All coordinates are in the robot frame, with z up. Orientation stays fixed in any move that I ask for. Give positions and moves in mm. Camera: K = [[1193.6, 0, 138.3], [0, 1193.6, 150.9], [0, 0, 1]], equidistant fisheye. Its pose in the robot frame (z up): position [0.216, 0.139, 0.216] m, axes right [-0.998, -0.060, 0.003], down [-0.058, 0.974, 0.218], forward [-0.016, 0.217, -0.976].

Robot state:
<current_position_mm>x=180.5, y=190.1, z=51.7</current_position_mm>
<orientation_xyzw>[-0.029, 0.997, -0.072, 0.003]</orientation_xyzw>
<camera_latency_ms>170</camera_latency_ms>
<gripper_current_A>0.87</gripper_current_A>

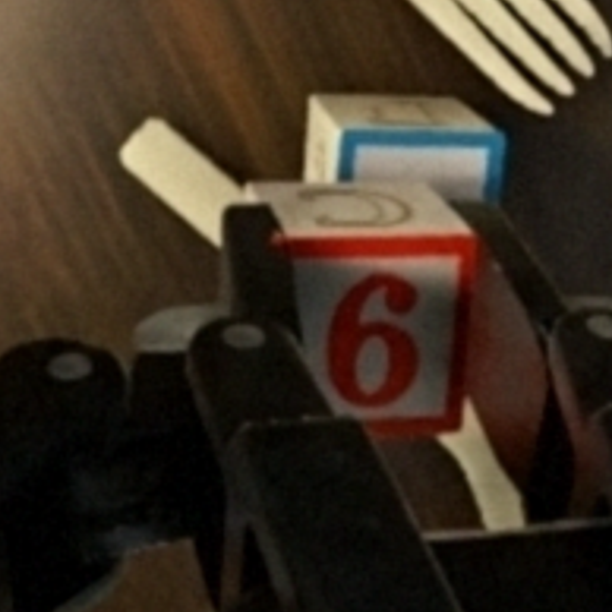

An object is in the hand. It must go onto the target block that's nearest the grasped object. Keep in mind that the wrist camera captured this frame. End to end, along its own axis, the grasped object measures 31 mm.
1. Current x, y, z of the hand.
x=180.5, y=190.1, z=51.7

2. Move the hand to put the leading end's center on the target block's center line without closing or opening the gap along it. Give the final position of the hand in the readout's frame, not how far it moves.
x=164.9, y=183.0, z=51.7

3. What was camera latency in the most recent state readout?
170 ms
